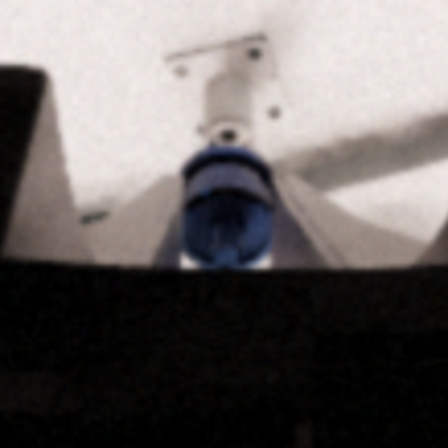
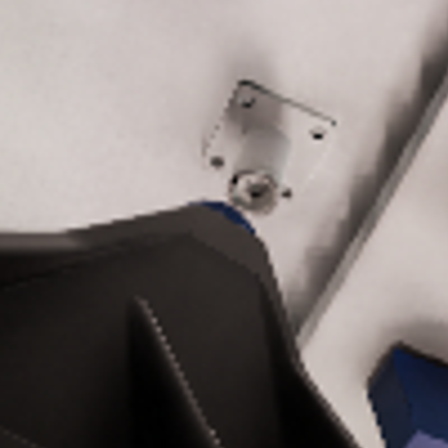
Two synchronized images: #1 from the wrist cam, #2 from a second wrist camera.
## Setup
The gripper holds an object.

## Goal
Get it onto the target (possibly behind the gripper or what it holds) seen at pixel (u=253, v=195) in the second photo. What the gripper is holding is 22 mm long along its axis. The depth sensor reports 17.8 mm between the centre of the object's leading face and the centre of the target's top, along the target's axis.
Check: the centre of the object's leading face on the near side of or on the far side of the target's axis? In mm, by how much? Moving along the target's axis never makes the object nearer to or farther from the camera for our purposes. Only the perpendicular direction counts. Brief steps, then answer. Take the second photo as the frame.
The second photo: leading end at (212, 245), target at (253, 195)
The first photo: leading end at (226, 188), target at (228, 141)
Let g be the gap along the axis, d the offset away from the second photo's camera, and s the offset to the right in the second photo
s ≈ -3.6 mm
In the second photo it looks 8.3 mm out along the axis: 0.51 g + 0.86 d + 0.01 s = 8.3
In the first photo it looks -0.6 mm across the axis (right is positive): -0.91 d + 0.41 s = -0.6
Solving: g = 18.0 mm, d = -1.0 mm
So: Near side, 1.0 mm
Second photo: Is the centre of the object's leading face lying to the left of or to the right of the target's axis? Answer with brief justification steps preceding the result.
Leading end at (212, 245), target at (253, 195)
Gap along the axis ≈ 17.8 mm
Pushed straight on, it lands at (232, 183)
Its miss has a component of 23.7 px left
Scale that way ≈ 6.63 px/mm
Offset = 23.7 / 6.63 = 3.6 mm
So: Left
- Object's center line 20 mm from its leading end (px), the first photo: (227, 249)
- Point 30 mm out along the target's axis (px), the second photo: (221, 306)
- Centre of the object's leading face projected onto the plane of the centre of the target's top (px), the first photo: (224, 122)
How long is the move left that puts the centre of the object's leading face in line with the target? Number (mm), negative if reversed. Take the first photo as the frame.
-0.6
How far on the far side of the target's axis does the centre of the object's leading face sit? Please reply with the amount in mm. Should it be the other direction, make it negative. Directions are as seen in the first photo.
-3.7
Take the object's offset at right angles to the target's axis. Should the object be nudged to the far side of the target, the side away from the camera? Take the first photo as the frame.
Yes
